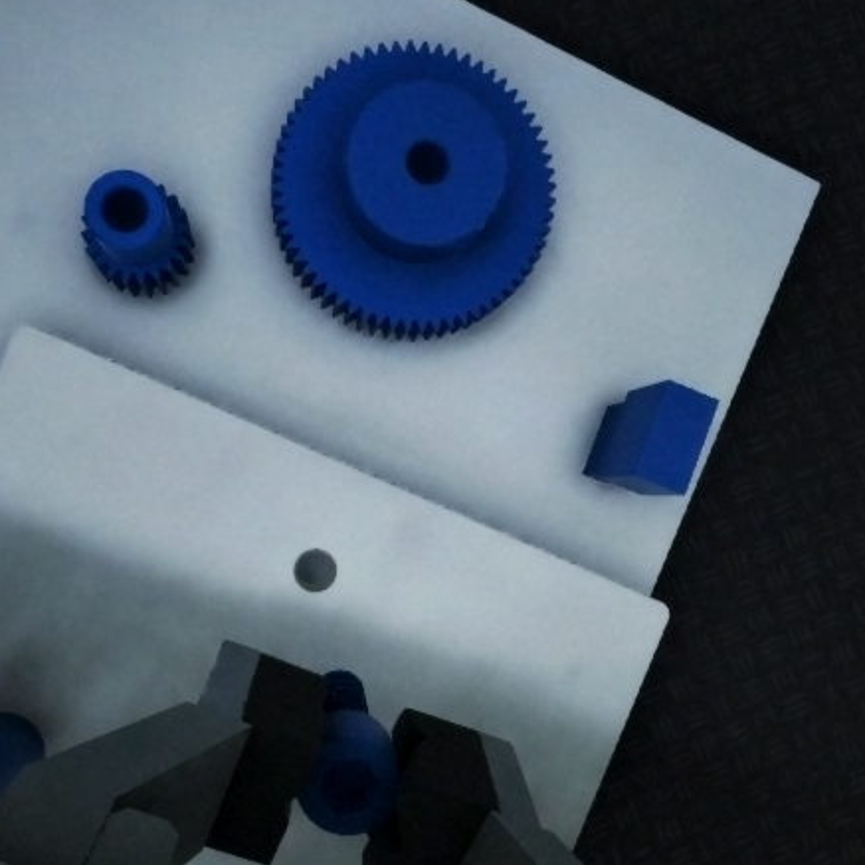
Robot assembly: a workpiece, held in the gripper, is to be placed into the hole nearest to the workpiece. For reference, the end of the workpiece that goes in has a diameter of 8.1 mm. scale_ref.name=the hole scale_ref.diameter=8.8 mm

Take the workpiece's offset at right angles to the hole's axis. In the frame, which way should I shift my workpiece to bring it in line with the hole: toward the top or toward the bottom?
top
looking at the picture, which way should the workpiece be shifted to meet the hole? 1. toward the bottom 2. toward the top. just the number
2
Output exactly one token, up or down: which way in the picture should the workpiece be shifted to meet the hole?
up
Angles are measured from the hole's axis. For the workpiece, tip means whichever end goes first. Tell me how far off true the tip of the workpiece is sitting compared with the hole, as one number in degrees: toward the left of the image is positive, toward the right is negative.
-4°
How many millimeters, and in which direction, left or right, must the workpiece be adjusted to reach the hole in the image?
1.7 mm, left
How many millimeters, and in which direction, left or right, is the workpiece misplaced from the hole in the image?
1.7 mm, right
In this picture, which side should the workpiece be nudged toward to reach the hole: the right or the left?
It should be nudged toward the left.
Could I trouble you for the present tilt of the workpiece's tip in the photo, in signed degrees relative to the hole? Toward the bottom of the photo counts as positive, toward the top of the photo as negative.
-6°
